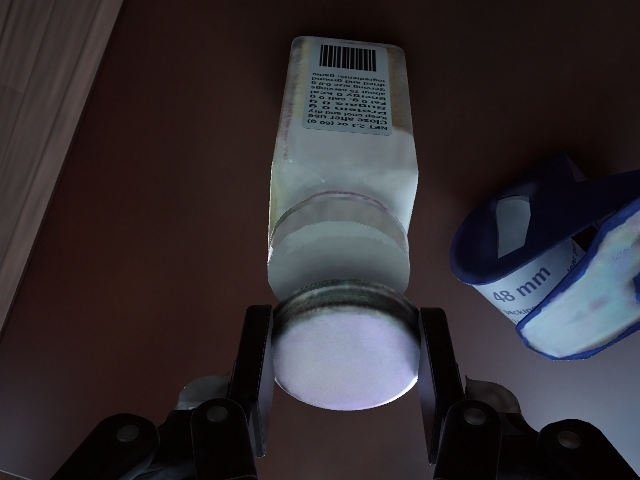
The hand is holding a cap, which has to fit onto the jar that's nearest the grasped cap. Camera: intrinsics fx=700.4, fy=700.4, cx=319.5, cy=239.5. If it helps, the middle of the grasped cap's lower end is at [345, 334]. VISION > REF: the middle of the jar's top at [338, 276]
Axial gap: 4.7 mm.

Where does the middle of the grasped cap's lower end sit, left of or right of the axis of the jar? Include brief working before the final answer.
Leading end at [345, 334], jar at [338, 276]
Gap along the axis ≈ 4.7 mm
Pushed straight on, it lands at [345, 322]
Its miss has a component of 8.6 px right
Scale that way ≈ 3.58 px/mm
Offset = 8.6 / 3.58 = 2.4 mm
Final answer: right
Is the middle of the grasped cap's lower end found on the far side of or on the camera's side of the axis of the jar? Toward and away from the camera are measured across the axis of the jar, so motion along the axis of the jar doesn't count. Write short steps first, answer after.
Leading end at [345, 334], jar at [338, 276]
Gap along the axis ≈ 4.7 mm
Pushed straight on, it lands at [345, 322]
Its miss has a component of 46.2 px away from the camera
Scale that way ≈ 2.52 px/mm
Offset = 46.2 / 2.52 = 18.3 mm
Final answer: far side
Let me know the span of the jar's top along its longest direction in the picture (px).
143
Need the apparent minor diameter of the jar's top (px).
103
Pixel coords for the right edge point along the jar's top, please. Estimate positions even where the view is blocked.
[410, 277]
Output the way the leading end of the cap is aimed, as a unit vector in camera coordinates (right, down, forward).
[0.03, -0.64, 0.77]
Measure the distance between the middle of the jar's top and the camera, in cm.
19.0 cm
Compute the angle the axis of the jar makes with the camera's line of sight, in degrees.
43
